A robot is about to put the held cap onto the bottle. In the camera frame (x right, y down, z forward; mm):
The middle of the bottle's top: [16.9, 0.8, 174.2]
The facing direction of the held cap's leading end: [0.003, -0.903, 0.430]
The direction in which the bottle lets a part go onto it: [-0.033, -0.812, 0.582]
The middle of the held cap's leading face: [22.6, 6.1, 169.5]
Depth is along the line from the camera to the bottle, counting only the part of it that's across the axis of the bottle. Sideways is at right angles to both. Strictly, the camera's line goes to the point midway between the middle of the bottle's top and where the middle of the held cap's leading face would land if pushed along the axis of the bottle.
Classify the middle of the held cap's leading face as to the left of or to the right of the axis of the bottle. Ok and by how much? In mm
5.5 mm right

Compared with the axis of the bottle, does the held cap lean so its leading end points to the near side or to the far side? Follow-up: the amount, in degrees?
10° to the near side

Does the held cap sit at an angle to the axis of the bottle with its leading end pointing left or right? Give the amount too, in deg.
4° right
